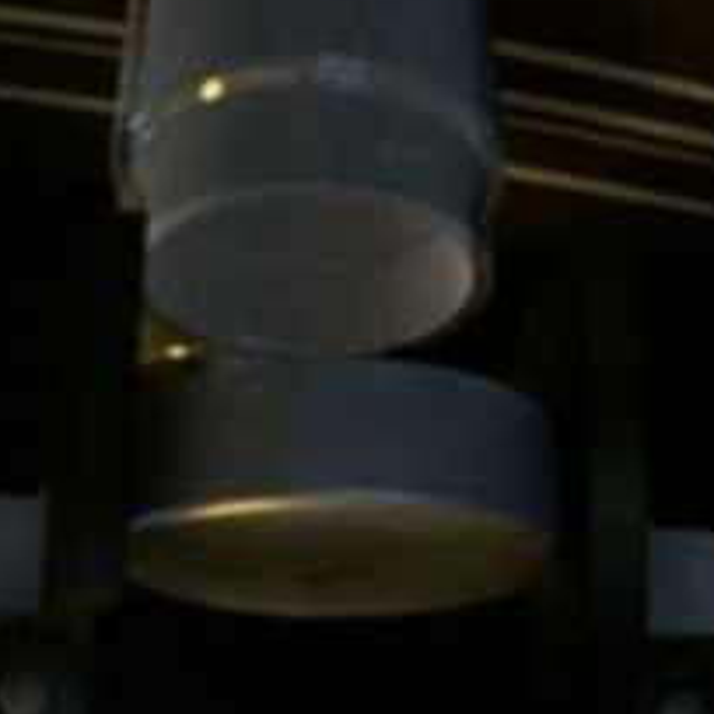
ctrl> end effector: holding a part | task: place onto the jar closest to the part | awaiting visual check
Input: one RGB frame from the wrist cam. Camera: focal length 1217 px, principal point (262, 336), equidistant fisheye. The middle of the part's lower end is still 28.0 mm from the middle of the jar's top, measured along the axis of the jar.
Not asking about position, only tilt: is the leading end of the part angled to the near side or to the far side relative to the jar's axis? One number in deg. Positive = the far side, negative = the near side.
-1.3
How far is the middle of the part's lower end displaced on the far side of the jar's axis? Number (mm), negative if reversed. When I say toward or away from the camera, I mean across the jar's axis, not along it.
3
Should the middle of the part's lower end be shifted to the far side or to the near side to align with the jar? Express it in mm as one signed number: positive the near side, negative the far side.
3
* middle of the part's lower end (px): (335, 446)
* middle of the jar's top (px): (307, 194)
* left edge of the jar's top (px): (116, 193)
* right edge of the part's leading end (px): (552, 446)
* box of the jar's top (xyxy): [114, 75, 499, 286]
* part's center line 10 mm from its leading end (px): (335, 541)
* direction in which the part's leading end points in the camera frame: [0.03, -0.91, 0.42]
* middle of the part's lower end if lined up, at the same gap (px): (303, 433)
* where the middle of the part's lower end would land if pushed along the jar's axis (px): (337, 210)
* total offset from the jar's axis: 5 mm
